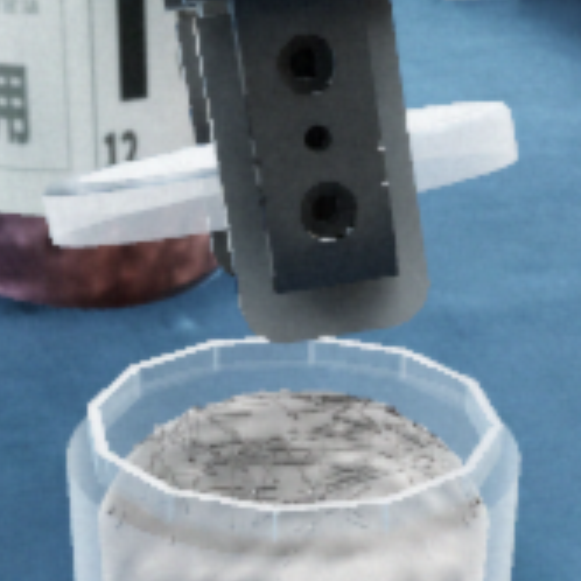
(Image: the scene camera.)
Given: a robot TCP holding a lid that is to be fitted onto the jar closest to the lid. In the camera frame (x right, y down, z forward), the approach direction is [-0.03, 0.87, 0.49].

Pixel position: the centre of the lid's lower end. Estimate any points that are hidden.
[285, 197]
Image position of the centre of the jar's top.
[294, 416]
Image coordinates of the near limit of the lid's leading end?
[271, 221]
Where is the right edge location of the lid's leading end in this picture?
[516, 155]
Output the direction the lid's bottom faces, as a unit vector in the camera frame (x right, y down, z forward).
[0.17, 0.95, 0.27]
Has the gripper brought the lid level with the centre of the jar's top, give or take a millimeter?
no
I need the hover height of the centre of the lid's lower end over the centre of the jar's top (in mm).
26.6 mm
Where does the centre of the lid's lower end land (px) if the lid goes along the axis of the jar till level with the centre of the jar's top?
[285, 383]
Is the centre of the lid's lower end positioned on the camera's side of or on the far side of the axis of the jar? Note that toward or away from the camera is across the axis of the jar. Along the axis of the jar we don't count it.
far side
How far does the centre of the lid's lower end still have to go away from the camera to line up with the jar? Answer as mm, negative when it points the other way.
-10.4
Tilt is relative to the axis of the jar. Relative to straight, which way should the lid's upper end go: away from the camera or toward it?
Its upper end should go toward the camera.
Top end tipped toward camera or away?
away
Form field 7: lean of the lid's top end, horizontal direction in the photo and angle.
Left, 11°
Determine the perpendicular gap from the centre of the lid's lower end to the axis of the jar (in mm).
10.5 mm
